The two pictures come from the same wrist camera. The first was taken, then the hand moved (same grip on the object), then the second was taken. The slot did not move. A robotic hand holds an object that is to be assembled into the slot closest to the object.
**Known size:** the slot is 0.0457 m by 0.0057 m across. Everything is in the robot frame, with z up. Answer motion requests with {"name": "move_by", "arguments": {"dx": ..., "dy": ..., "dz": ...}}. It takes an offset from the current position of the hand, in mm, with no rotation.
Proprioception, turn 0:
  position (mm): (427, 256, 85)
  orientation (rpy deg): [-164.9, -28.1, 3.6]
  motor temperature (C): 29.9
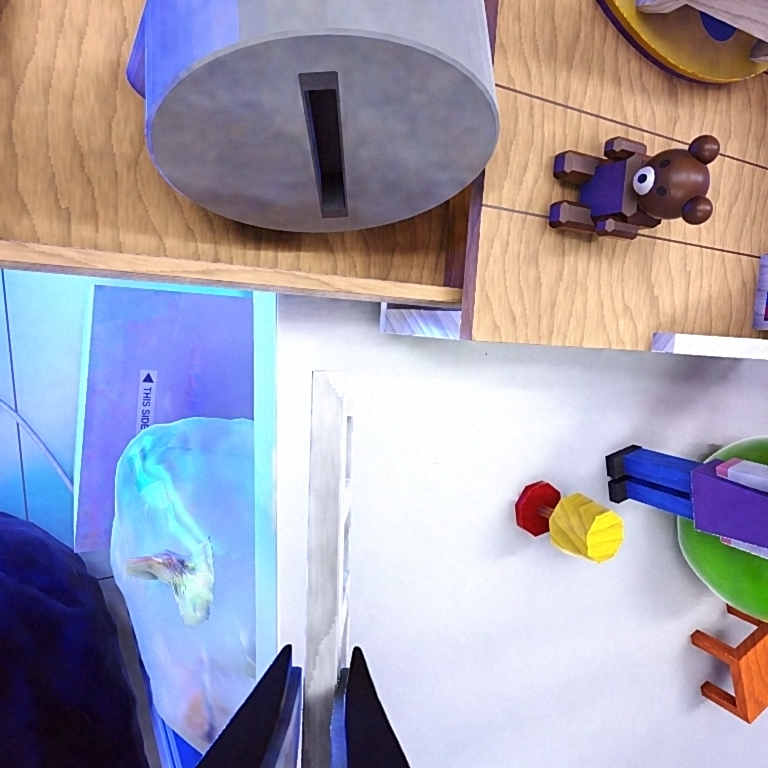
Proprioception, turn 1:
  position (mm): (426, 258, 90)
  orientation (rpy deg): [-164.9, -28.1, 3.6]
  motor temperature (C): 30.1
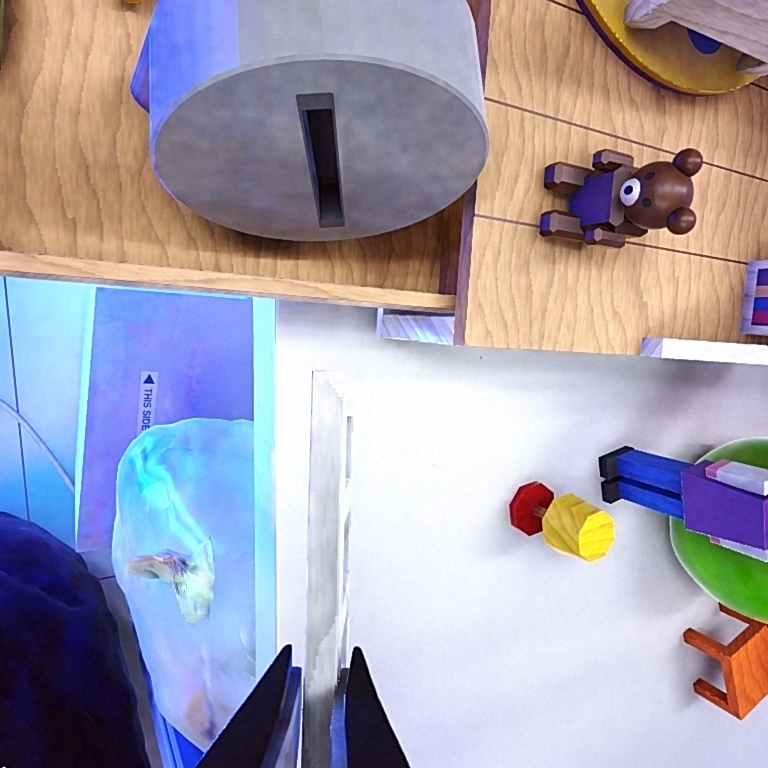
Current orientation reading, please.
[-164.9, -28.1, 3.6]
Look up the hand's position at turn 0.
(427, 256, 85)
